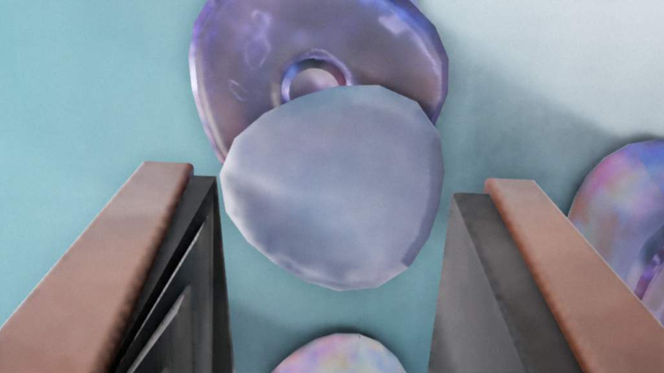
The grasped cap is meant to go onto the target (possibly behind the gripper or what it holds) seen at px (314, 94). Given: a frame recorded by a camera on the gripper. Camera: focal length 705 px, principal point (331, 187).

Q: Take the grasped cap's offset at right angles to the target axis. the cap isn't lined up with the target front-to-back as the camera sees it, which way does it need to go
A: forward, toward the camera

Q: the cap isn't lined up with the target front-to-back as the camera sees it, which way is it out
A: back, away from the camera

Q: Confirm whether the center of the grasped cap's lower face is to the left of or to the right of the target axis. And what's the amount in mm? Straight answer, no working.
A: 1.9 mm right

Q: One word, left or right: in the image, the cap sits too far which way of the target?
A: right

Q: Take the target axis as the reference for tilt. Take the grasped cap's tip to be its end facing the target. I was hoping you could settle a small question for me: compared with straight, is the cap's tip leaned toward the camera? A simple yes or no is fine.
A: No

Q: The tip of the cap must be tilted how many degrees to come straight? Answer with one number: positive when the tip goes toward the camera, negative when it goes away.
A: +2°
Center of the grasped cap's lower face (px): (337, 187)
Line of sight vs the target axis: 16°
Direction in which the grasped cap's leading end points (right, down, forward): [-0.02, -0.38, 0.93]
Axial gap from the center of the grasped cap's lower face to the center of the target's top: 1.9 mm
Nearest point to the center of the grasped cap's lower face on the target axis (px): (313, 101)
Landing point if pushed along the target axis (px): (337, 178)
